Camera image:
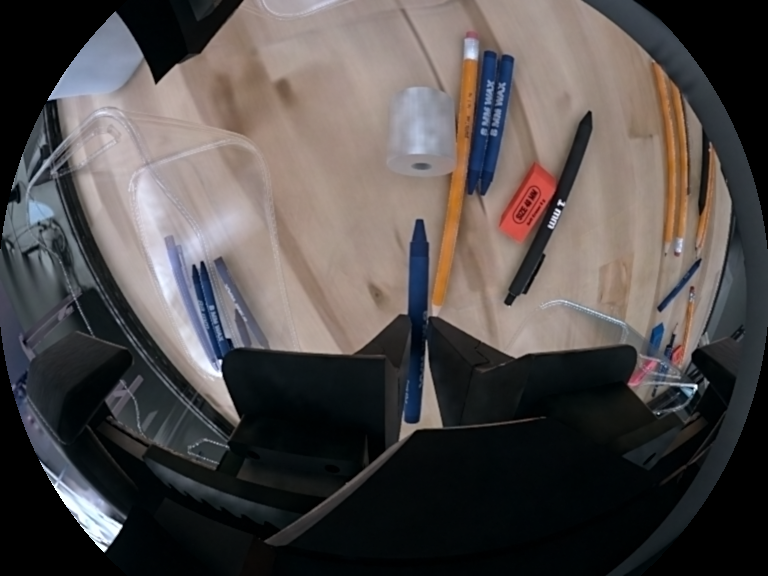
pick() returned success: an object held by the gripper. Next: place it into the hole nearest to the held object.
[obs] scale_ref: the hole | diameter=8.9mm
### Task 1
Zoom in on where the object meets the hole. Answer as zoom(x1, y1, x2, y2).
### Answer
zoom(370, 150, 530, 310)
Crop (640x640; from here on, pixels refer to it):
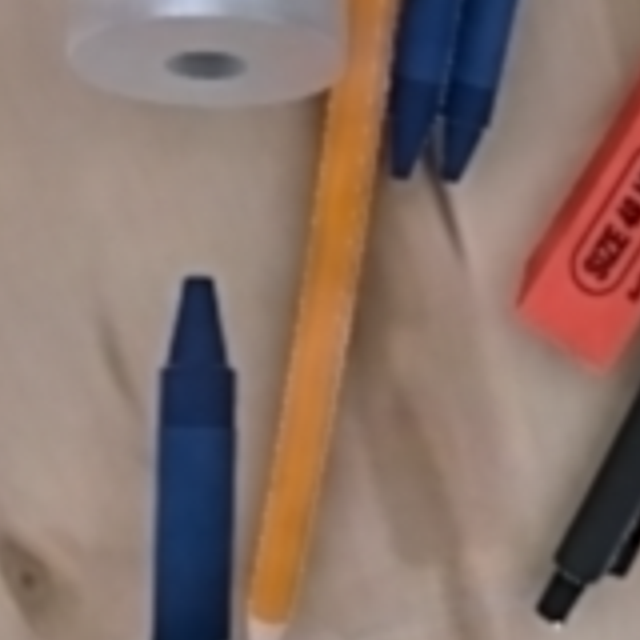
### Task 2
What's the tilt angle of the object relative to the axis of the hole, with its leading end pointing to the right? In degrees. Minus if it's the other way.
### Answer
-1
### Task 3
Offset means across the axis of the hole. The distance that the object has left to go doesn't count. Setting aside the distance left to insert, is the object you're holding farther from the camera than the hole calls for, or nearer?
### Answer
Nearer
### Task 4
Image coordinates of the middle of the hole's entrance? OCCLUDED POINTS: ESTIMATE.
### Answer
[206, 65]
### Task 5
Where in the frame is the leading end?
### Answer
[198, 275]
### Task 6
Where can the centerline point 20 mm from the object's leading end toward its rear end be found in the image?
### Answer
[195, 478]
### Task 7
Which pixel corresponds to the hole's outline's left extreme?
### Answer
[163, 65]
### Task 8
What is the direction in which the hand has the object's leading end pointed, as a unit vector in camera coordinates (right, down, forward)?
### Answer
[0.01, -0.99, -0.12]
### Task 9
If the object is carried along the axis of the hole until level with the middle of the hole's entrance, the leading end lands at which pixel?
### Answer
[201, 59]
